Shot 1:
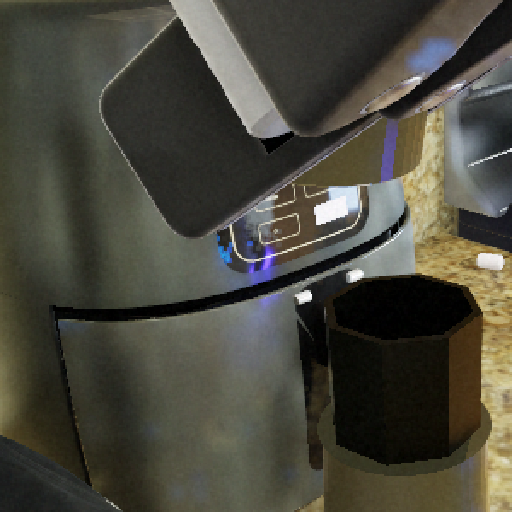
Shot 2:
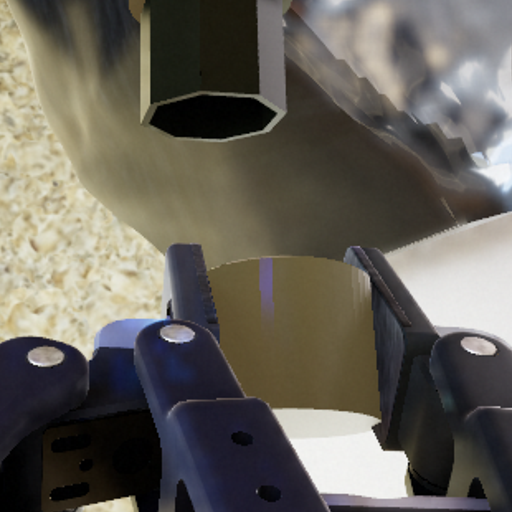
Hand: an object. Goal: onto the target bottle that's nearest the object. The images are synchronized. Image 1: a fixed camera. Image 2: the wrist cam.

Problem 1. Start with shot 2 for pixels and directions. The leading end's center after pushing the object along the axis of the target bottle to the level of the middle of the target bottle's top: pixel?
(274, 133)
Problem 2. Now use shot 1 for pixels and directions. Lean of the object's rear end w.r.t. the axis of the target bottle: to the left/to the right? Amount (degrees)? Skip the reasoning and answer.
Right, 8°
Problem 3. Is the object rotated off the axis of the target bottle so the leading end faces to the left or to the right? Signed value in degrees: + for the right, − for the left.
-8
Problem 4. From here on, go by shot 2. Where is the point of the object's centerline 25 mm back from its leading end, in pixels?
(286, 422)
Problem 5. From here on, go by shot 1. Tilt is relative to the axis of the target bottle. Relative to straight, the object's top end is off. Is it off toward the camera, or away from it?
toward
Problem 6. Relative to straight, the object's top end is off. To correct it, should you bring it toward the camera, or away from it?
away
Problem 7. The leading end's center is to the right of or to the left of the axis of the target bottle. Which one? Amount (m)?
Left, 0.013 m
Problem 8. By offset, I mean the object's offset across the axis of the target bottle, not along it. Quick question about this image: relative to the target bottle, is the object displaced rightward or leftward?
It's displaced leftward.
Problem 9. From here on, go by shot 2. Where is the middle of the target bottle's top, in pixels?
(212, 118)
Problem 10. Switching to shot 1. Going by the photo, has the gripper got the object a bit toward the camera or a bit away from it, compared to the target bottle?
A bit toward the camera, 7 mm.
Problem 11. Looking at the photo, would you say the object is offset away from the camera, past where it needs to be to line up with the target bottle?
No
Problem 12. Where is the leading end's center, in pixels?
(307, 145)
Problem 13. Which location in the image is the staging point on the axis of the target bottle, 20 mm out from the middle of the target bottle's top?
(398, 189)
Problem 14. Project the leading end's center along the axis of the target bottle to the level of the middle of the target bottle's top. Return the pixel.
(321, 330)
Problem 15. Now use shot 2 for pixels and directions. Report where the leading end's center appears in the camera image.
(280, 284)
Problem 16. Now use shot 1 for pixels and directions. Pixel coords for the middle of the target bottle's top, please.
(401, 306)
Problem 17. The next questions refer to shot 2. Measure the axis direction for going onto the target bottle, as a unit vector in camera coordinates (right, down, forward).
[0.00, -0.97, 0.23]
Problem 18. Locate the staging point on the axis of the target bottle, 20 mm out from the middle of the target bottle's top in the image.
(214, 225)
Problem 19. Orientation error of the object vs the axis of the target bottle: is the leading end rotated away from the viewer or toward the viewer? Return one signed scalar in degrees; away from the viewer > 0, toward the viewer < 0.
9
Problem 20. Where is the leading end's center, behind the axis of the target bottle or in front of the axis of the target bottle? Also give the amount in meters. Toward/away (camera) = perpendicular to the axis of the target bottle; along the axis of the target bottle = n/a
Behind, 0.009 m
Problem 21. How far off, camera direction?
9 mm too far from the camera.
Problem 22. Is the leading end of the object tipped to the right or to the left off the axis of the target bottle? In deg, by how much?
0°
